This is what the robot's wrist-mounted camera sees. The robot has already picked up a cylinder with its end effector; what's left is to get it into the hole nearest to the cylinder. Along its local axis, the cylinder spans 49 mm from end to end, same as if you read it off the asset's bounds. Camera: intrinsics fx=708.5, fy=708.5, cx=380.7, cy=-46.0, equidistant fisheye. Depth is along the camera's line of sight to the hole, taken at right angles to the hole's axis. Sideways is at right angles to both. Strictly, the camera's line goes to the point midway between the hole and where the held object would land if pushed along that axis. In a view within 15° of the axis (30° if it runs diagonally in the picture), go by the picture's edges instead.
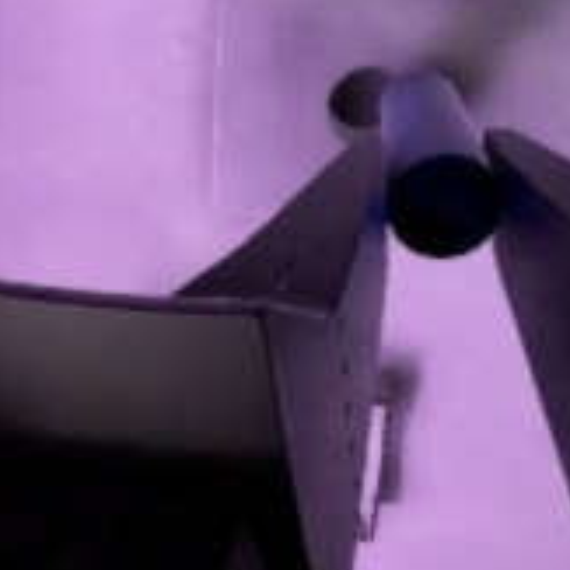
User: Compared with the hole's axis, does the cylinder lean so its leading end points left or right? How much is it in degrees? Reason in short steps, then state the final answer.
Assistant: Leading end at [420, 107]
30 mm back along its center line: [432, 159]
If it were straight, that would be at [453, 155]
The difference has a component of 20.3 px left
At about 6.3 px/mm, that's 20.3 / 6.3 = 3.2 mm
Its back end leans asin(3.2 / 30) = 6° that way, so its leading end points right
Answer: 6 deg right
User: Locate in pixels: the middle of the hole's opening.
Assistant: [369, 108]
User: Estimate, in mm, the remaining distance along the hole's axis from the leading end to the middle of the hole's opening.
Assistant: Can't tell exactly from this far: probably 0 to 5 mm. A closer look would settle it.
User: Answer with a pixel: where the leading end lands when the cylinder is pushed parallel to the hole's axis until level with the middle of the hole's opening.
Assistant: [417, 104]
